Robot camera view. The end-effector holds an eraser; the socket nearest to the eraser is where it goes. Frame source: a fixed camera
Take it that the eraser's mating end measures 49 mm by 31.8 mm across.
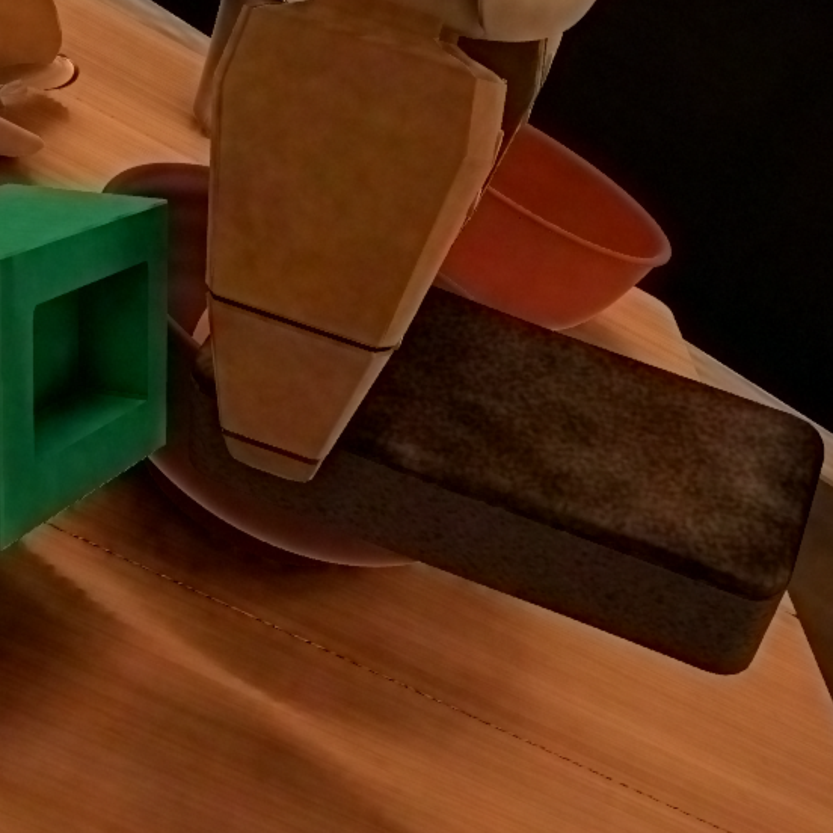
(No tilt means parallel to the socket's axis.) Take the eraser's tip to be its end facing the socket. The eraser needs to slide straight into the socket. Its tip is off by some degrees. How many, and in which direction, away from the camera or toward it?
7 degrees, toward the camera.

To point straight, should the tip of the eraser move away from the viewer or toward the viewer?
away

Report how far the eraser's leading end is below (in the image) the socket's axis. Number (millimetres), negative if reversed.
-6.4

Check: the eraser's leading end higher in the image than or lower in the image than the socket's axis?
higher

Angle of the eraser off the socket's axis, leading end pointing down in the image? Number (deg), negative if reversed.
-13

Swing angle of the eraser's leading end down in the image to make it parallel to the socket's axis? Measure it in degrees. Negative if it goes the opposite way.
13

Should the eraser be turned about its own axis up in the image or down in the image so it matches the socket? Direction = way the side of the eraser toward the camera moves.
up

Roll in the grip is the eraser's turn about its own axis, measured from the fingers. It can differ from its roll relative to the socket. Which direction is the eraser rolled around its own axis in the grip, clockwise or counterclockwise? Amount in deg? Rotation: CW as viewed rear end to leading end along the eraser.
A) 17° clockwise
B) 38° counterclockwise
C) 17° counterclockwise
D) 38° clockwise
C

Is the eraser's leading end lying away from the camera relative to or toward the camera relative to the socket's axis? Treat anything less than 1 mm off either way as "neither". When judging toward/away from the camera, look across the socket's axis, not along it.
away
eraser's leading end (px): (228, 344)
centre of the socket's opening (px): (94, 357)
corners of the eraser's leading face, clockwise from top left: (273, 233), (266, 329), (182, 457), (184, 361)
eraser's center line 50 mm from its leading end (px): (440, 424)
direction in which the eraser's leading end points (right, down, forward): [-0.93, -0.33, 0.18]
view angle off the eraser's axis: 74°
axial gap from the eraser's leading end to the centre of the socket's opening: 24.7 mm
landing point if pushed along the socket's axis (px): (126, 331)
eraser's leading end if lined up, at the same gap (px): (199, 370)
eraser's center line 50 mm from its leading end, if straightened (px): (446, 372)
